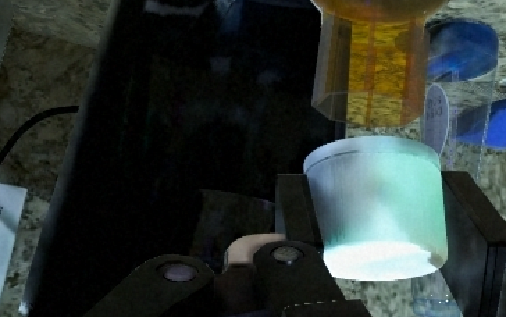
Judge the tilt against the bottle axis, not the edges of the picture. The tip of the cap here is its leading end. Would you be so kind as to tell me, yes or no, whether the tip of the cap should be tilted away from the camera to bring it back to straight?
No
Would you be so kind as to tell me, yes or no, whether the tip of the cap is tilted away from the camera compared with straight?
Yes
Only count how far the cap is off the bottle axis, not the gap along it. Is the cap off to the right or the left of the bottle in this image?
The right
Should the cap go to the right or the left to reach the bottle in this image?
The left
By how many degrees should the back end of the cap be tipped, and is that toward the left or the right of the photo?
7°, toward the left.
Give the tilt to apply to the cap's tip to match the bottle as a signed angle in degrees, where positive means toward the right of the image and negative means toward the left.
+7°
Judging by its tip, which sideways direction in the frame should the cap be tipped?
Right
